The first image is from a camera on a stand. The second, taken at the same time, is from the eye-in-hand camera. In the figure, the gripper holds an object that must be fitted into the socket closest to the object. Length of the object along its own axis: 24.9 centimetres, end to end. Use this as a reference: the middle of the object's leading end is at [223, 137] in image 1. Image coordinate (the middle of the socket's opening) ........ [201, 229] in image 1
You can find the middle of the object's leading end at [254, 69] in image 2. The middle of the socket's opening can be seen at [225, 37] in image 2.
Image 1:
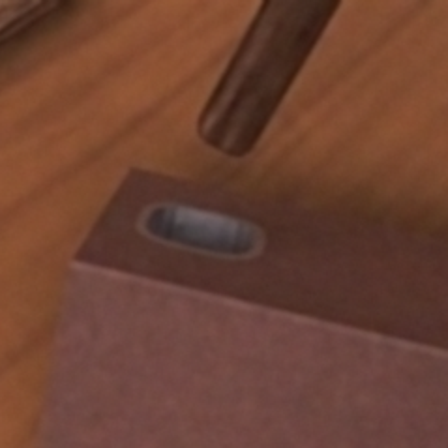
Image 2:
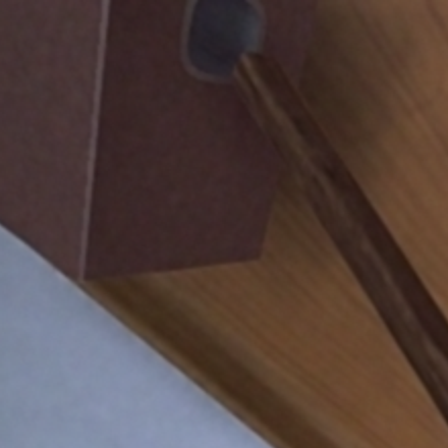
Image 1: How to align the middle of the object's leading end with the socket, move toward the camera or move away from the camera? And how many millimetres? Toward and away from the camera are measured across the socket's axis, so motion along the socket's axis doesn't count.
4 mm away
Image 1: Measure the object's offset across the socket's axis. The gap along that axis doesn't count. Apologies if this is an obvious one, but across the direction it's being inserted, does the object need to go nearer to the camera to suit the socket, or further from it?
further
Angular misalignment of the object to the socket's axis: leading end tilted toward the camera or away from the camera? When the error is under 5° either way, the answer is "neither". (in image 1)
away
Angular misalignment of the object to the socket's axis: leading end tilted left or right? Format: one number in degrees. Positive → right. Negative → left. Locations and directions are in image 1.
-16
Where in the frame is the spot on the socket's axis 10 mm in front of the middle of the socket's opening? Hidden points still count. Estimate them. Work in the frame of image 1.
[223, 134]
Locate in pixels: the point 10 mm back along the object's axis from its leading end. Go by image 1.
[273, 49]
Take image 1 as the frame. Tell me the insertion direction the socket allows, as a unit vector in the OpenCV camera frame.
[-0.16, 0.82, 0.54]
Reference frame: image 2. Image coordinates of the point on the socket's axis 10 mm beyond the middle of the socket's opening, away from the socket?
[275, 68]
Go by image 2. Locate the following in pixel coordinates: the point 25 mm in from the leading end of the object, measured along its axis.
[338, 201]
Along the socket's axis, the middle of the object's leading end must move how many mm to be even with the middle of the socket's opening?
11 mm
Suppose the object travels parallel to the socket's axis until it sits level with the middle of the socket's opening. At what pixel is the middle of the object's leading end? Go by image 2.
[197, 33]
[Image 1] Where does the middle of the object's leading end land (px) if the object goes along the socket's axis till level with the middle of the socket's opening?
[198, 244]
